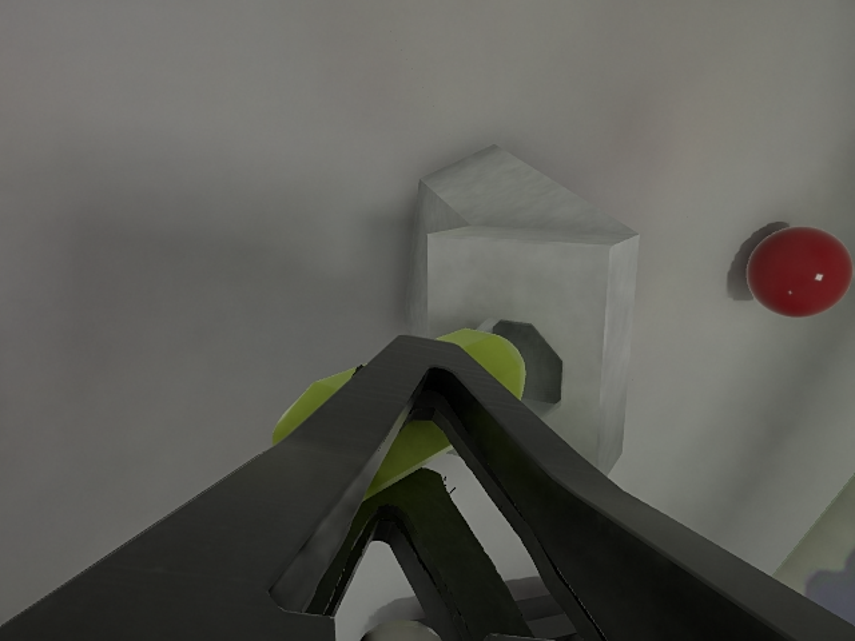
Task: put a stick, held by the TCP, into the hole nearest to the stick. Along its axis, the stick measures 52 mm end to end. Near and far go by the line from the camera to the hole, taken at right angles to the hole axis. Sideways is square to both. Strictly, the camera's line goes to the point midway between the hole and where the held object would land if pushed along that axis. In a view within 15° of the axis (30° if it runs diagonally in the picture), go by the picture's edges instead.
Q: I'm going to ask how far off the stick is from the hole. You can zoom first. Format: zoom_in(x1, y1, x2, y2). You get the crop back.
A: zoom_in(380, 280, 640, 540)
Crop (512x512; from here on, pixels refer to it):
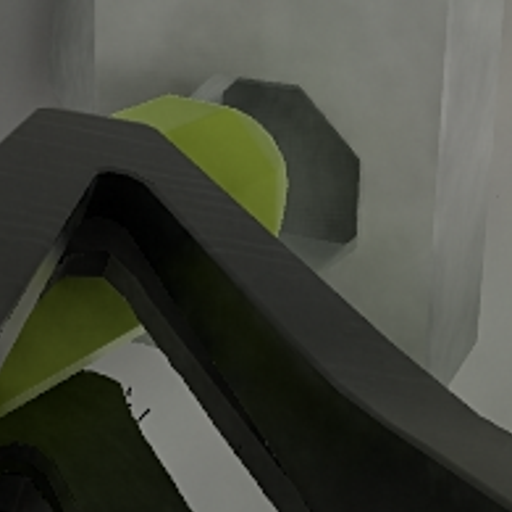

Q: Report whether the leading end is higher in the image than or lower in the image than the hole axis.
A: higher

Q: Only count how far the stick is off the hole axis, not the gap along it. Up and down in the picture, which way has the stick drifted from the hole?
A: Up

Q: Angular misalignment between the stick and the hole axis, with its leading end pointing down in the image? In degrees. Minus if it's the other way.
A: 5

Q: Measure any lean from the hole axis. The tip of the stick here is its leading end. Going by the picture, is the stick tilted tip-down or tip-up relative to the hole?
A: tip-down

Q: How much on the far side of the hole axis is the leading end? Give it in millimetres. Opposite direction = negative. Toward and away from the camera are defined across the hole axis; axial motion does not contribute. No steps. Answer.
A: 0.1

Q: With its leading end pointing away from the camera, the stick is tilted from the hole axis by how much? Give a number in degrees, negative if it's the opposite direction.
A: -7

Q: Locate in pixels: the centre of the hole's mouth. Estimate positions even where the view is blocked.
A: [253, 185]

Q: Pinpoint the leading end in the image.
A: [235, 170]

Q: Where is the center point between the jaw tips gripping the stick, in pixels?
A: [52, 262]

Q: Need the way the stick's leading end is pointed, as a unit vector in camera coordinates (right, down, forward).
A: [0.65, -0.21, 0.73]

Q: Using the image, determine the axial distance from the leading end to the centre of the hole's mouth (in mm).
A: 1.2

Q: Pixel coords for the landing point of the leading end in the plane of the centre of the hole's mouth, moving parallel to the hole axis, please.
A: [240, 167]

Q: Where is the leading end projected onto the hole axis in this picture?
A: [248, 188]
